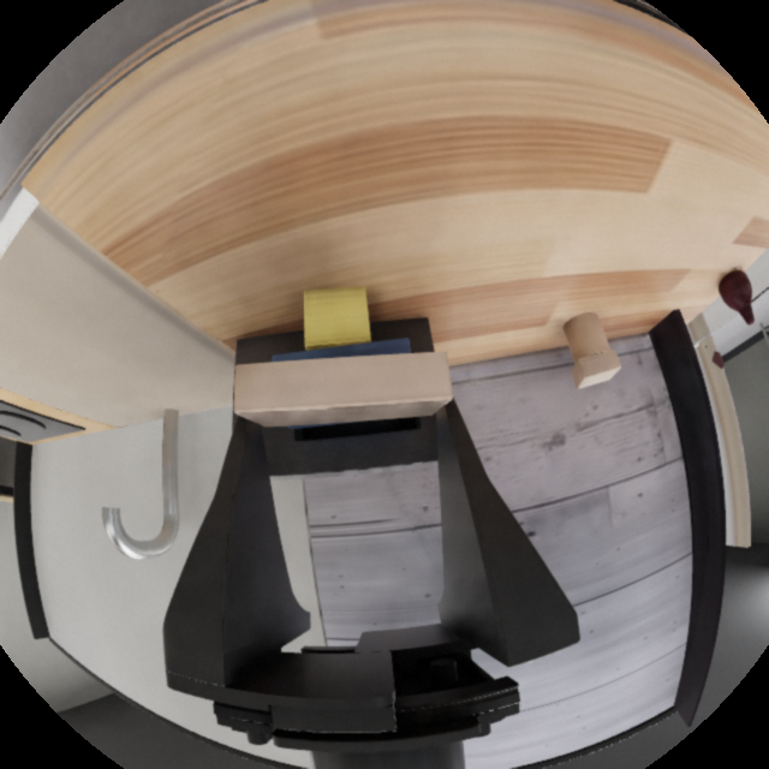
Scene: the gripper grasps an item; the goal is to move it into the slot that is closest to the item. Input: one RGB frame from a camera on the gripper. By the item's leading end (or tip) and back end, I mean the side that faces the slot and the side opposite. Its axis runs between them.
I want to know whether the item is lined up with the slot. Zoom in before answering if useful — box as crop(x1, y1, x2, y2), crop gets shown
crop(230, 340, 470, 580)
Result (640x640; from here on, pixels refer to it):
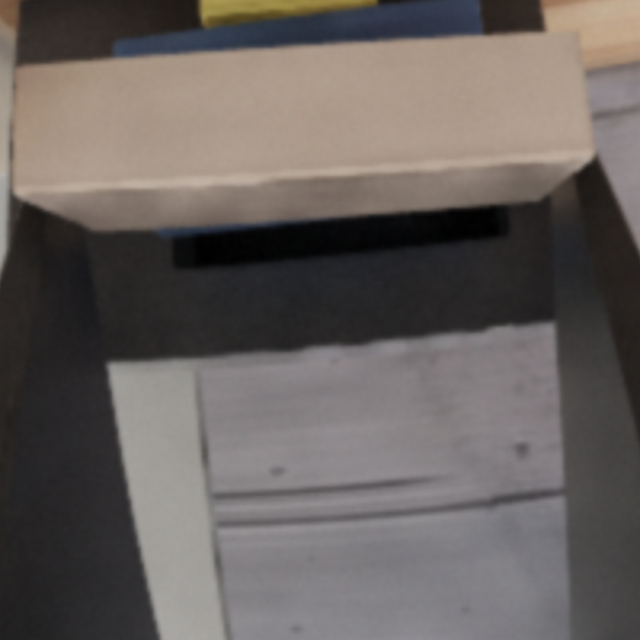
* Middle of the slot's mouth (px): (336, 213)

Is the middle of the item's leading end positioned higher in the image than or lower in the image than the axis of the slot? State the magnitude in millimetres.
Lower, 3.3 mm
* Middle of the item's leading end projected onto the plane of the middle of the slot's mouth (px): (338, 231)

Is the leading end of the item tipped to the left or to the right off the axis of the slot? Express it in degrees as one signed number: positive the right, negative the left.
-3

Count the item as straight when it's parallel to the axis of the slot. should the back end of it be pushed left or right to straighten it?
left

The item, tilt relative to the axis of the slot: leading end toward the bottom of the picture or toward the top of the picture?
Up

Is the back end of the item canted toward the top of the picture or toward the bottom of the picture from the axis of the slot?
Down
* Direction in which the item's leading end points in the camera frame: [-0.06, 0.25, 0.97]
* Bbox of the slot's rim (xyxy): [170, 154, 511, 270]
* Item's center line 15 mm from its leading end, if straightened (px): (296, 130)
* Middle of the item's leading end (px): (311, 167)
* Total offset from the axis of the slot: 3.3 mm
